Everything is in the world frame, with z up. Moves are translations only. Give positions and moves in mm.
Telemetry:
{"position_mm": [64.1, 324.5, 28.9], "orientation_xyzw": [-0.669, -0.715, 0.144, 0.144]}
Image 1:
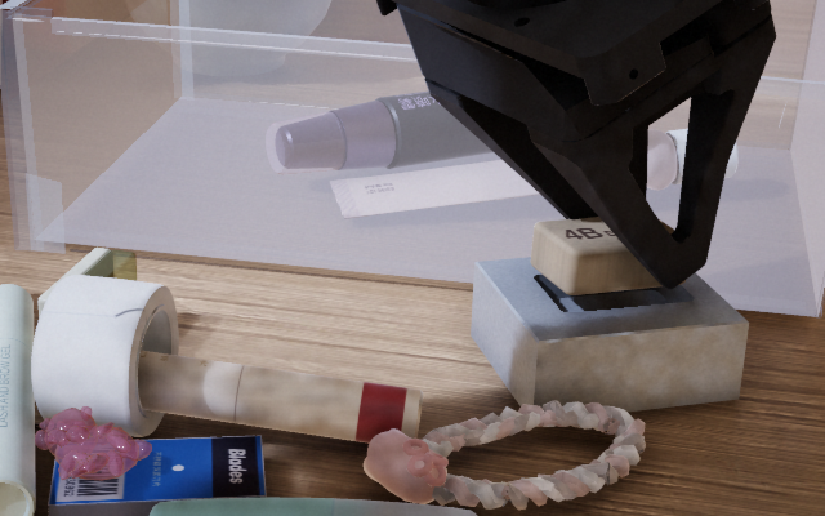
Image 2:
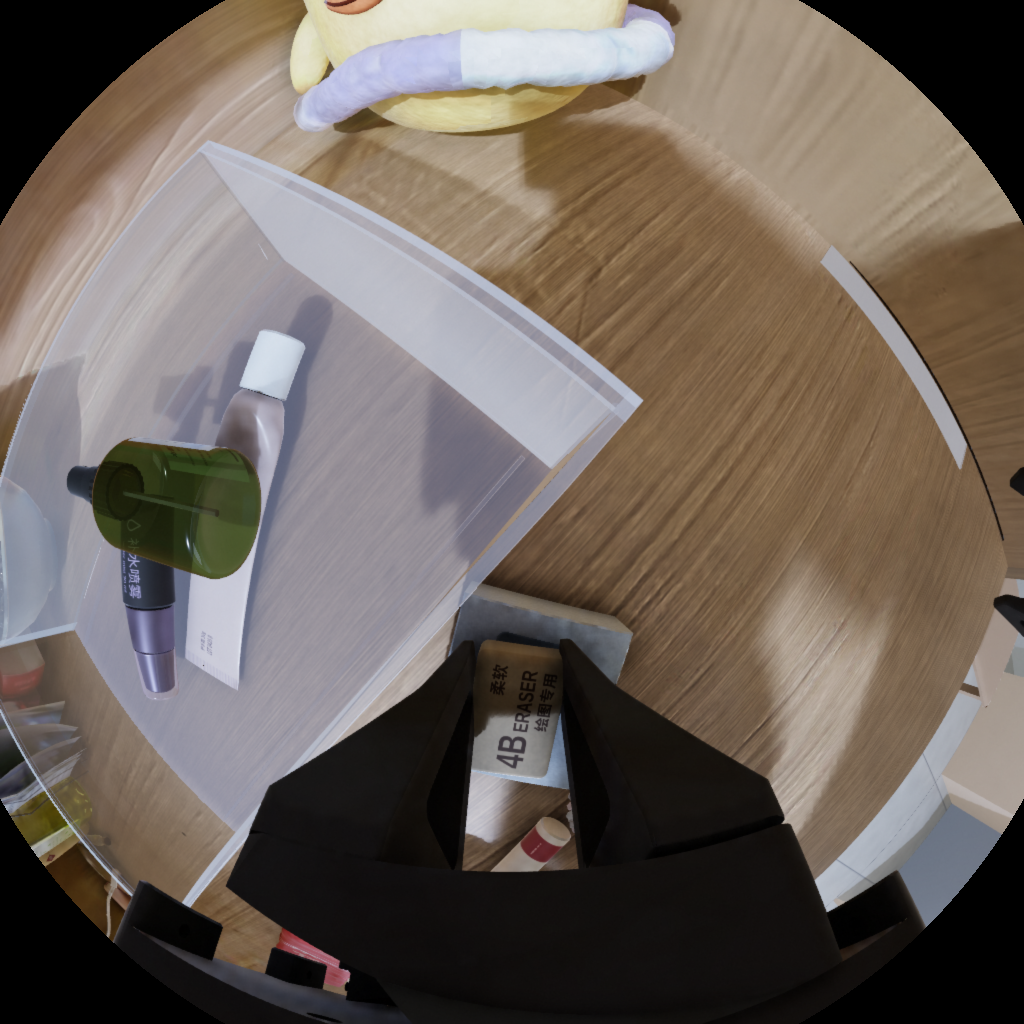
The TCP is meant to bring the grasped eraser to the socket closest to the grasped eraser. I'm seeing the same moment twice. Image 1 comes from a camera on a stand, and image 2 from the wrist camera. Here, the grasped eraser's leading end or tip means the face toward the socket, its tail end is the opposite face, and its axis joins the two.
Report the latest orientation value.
[-0.669, -0.715, 0.144, 0.144]
